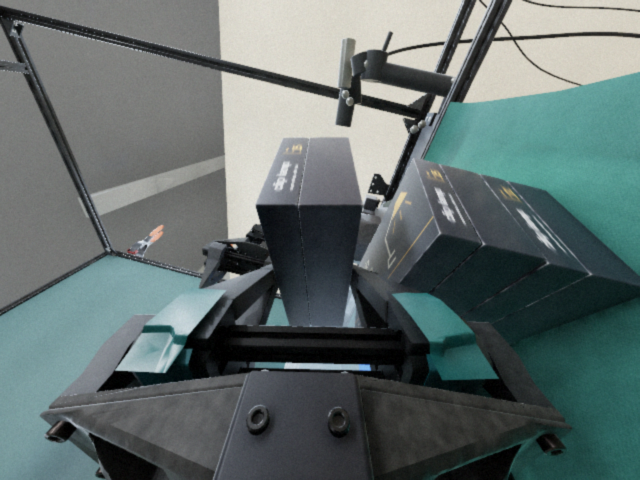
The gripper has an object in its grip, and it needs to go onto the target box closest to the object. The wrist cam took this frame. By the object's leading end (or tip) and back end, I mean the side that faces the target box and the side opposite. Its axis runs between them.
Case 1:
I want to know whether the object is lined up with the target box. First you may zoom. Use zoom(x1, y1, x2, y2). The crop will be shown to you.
zoom(210, 110, 560, 460)
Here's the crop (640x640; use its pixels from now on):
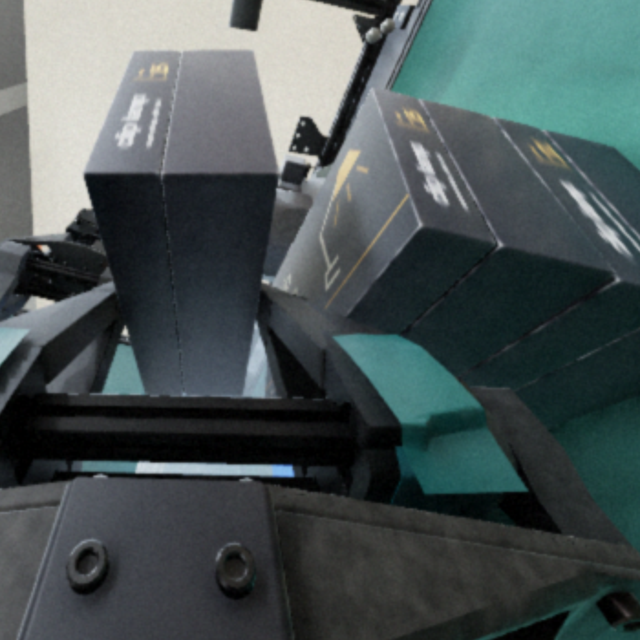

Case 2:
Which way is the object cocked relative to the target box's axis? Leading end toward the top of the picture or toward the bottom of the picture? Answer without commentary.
up

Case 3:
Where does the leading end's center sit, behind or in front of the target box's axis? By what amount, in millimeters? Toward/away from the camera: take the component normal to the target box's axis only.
Unclear from this view: probably between 4 mm in front and 9 mm behind. A closer look or another angle would help.
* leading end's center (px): [247, 242]
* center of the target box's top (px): [311, 269]
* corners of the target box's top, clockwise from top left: [371, 85], [419, 224], [262, 417], [271, 285]
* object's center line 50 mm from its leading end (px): [142, 241]
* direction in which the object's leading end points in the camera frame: [1.00, 0.01, -0.03]
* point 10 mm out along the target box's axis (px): [290, 263]
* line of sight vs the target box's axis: 73.8°
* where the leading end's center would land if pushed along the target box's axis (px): [314, 259]
